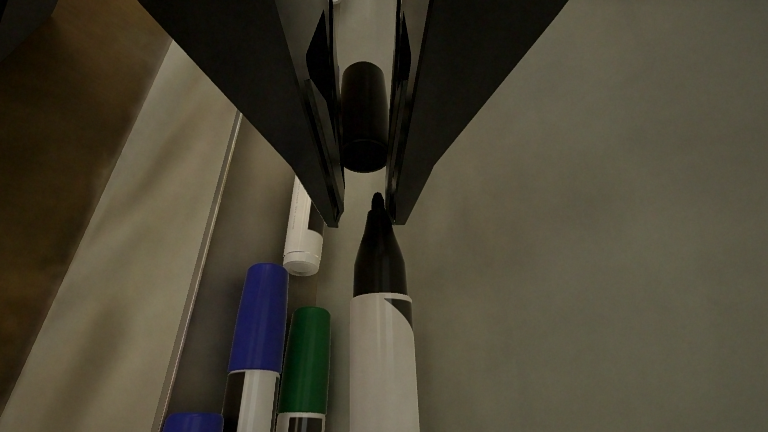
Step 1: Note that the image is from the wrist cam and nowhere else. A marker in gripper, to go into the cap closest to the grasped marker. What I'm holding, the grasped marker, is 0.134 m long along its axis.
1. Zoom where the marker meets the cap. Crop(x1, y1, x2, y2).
crop(270, 140, 440, 310)
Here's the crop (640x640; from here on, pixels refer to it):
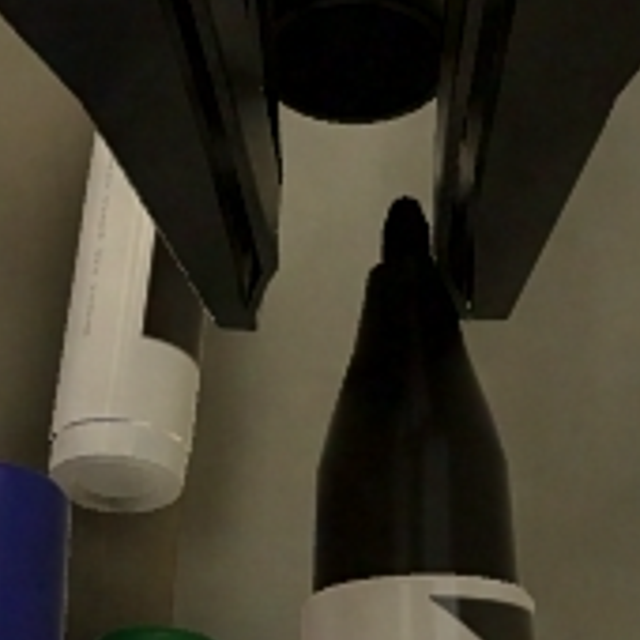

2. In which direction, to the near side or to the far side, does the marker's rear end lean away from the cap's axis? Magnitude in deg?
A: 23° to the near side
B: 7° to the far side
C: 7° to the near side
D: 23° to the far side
B

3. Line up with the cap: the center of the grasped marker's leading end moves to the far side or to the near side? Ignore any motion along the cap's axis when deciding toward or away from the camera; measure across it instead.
near side

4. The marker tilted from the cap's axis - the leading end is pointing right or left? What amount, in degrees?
left, 1°

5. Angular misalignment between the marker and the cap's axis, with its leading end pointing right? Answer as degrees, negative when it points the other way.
-1

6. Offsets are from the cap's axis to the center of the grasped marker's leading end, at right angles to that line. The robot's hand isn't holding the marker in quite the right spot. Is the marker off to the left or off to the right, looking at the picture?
It's off to the right.

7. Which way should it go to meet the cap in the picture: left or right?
Left

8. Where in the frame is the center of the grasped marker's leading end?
(405,194)

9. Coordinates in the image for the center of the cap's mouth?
(354,62)

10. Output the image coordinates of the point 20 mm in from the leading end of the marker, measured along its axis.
(411,418)

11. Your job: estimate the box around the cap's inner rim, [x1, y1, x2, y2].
[267, 2, 442, 117]

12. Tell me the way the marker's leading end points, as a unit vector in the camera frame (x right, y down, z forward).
[-0.03, -0.91, 0.42]

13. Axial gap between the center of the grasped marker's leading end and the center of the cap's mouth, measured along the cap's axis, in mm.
12 mm

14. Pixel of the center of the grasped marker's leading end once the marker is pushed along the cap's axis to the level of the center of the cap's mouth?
(403,85)

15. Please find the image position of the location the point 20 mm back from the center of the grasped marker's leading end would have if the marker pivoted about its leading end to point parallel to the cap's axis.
(408,405)

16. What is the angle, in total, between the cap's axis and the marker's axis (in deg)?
7°
